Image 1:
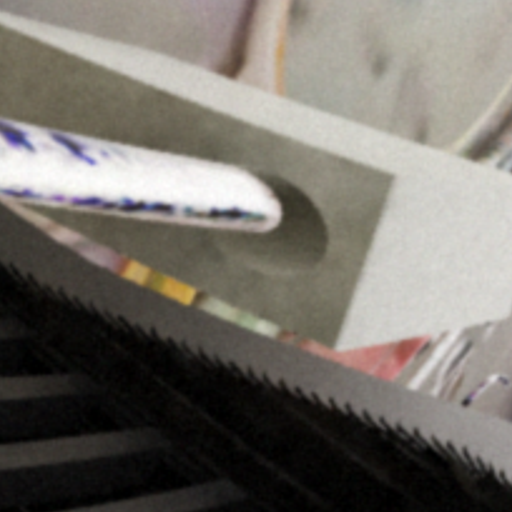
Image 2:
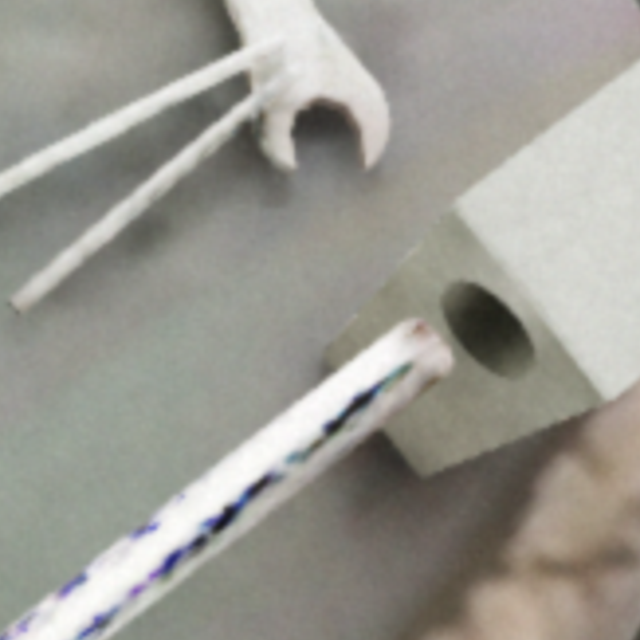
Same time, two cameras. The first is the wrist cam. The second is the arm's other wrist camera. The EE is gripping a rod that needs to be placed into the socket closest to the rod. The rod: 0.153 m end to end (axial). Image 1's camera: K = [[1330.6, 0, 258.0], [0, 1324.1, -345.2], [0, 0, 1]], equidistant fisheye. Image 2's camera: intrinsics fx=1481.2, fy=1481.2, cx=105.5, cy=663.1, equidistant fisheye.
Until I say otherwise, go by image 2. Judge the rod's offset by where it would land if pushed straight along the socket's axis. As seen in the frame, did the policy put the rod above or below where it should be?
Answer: Above
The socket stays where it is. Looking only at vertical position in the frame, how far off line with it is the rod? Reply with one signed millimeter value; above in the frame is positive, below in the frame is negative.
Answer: +2.3 mm
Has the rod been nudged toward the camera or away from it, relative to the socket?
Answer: Away from it
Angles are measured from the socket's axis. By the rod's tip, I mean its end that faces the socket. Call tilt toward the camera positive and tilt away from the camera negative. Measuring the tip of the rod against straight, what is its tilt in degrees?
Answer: +6°
